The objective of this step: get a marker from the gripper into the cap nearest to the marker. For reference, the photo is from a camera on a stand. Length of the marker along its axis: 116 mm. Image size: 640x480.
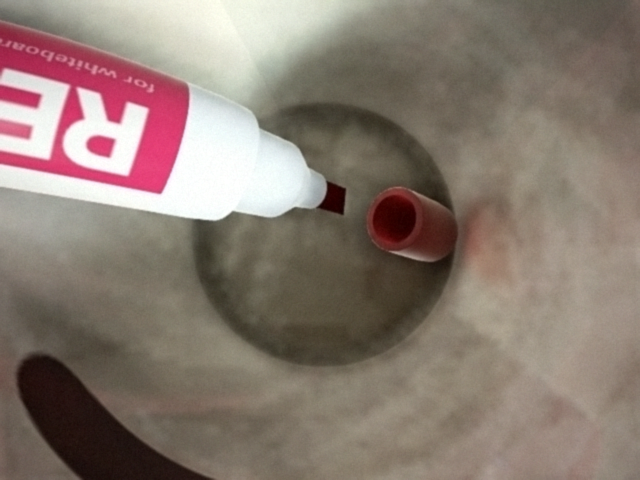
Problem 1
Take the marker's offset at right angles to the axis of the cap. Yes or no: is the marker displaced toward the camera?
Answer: Yes

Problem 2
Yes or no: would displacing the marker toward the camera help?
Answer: No

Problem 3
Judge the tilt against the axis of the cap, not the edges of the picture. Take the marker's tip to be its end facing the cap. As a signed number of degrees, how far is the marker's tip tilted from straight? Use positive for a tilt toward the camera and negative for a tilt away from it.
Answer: +2°

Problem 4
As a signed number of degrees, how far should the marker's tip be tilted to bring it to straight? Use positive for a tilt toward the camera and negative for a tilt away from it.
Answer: -2°

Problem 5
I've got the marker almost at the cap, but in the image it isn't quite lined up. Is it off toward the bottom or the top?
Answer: bottom

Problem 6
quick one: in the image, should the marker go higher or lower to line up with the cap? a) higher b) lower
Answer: a
